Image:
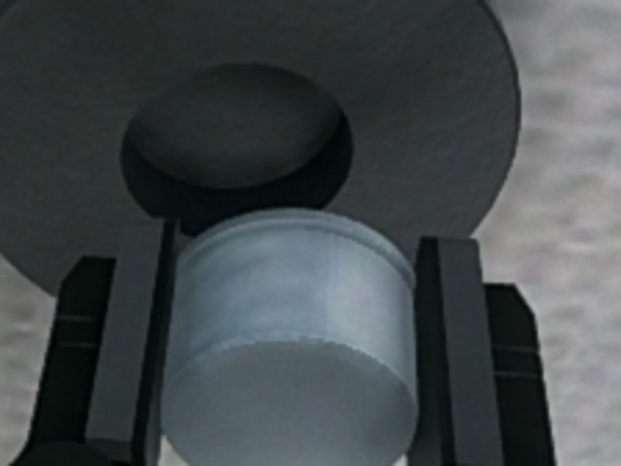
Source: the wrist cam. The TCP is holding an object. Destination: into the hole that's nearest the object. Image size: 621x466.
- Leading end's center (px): (291, 302)

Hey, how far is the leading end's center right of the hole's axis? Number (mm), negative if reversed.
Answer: 6
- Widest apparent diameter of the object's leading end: 254 px
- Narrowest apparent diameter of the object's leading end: 177 px
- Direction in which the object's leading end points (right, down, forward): [0.08, -0.74, 0.66]
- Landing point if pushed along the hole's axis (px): (274, 156)
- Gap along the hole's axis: 30 mm

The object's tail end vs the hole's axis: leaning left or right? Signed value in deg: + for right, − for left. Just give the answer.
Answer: -6.2
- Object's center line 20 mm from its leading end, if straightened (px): (304, 420)
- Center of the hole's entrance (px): (236, 158)
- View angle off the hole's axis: 40.9°
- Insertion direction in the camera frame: [-0.03, -0.76, 0.65]
